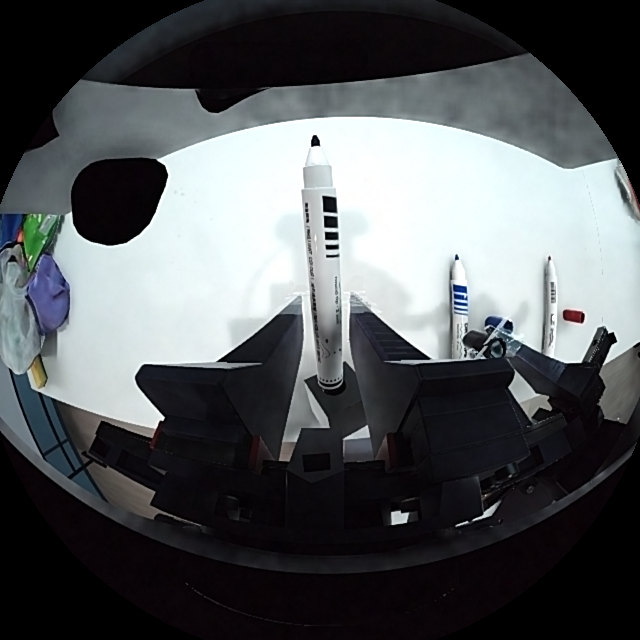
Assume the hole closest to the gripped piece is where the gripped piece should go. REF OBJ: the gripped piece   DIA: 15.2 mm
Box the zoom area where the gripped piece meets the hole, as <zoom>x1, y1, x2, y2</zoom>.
<zoom>220, 300, 380, 460</zoom>
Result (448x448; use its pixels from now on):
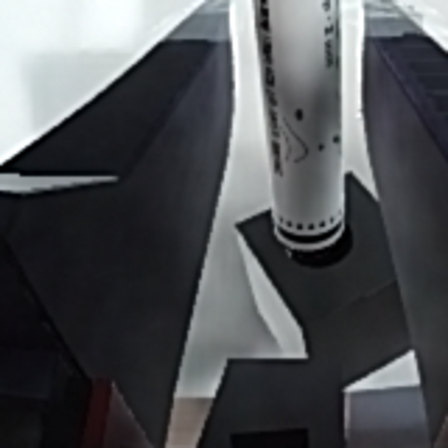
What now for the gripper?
Tilt the gripped piece's back end 4° to the left and 4° nearer to the camera, pivoting on its leading end. Shift the gripped piece 2.2 mm to the right and 8.7 mm further from the camera. Then slide it straight in.
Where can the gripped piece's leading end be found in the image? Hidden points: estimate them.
(309, 239)
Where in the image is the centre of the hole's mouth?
(319, 240)
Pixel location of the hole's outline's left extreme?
(285, 245)
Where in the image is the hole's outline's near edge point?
(323, 267)
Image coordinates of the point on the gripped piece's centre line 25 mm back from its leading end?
(305, 155)
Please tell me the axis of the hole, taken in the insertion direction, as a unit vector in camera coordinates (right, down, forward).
[0.13, 0.81, 0.57]
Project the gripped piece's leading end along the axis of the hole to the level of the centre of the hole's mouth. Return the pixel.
(314, 269)
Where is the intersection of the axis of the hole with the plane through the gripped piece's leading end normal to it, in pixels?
(315, 209)
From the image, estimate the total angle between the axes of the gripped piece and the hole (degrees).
5
